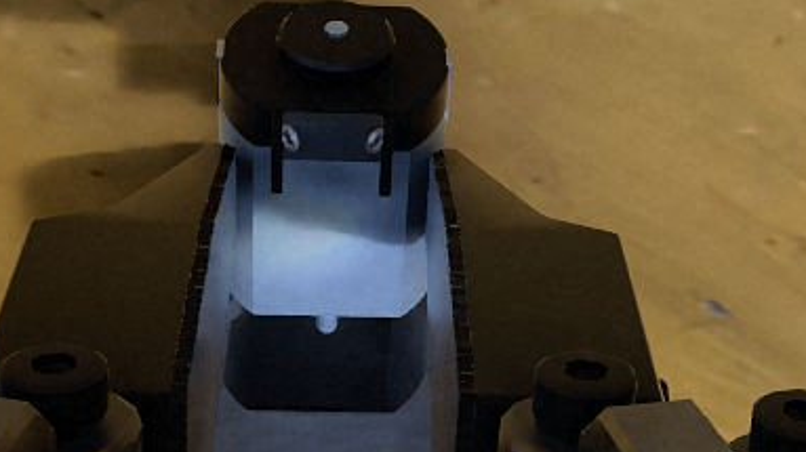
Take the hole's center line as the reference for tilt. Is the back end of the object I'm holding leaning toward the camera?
No.

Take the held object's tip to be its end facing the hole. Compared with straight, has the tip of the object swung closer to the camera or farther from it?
closer

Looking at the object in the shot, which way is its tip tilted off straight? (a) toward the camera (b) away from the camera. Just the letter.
a
